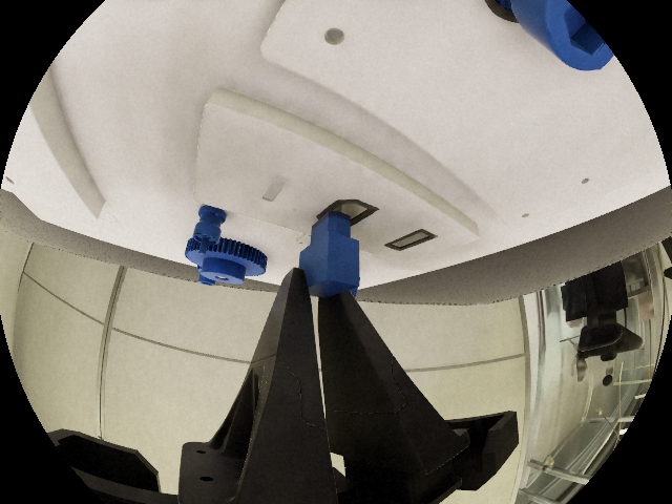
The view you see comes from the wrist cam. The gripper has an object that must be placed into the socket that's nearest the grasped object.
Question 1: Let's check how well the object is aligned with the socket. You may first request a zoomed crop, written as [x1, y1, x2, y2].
[250, 190, 390, 330]
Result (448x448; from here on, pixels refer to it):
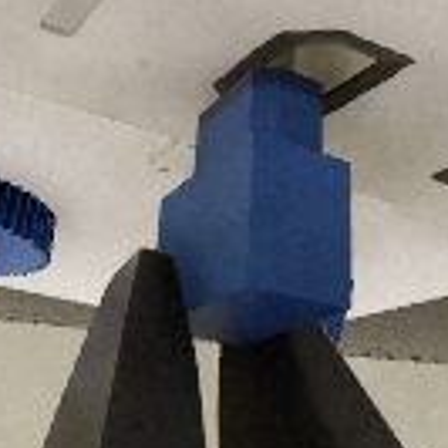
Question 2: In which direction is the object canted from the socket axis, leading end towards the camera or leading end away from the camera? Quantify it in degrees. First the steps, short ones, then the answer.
If it were straight, the object would be seen about 62° from end-on
It's seen about 59° from end-on
Its back end leans 62 - 59 = 3° towards the camera, so its leading end points away from the camera
Answer: away, 3°
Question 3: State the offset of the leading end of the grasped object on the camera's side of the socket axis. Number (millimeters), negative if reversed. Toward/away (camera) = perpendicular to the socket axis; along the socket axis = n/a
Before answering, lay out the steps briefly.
Leading end at (253, 103), socket at (300, 81)
Gap along the axis ≈ 2.1 mm
Pushed straight in, it lands at (254, 88)
Its miss has a component of 9.9 px away from the camera
Scale that way ≈ 4.16 px/mm
Offset = 9.9 / 4.16 = 2.4 mm
Answer: -2.4
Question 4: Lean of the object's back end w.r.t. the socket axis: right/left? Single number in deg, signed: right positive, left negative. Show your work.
Leading end at (253, 103)
20 mm back along its center line: (245, 266)
If it were straight, that would be at (240, 269)
The difference has a component of 5.0 px right
At about 9.38 px/mm, that's 5.0 / 9.38 = 0.5 mm
Its back end leans asin(0.5 / 20) = 1° that way, so its leading end points left
Answer: 1
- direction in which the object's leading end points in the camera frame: [0.03, -0.91, 0.40]
